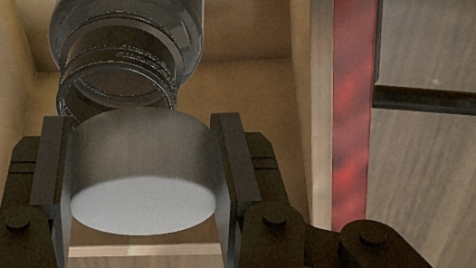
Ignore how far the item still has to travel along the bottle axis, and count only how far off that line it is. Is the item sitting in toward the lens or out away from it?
in
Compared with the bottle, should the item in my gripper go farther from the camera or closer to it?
It should go farther from the camera.
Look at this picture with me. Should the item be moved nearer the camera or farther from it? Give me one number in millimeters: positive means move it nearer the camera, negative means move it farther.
-1 mm
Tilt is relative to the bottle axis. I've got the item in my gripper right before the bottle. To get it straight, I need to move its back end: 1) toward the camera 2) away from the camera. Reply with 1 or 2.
1
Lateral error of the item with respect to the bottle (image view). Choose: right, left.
Right
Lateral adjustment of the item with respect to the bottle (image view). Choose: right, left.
Left
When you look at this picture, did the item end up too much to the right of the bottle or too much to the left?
right
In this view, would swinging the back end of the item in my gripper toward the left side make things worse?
No
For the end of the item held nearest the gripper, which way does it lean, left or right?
right
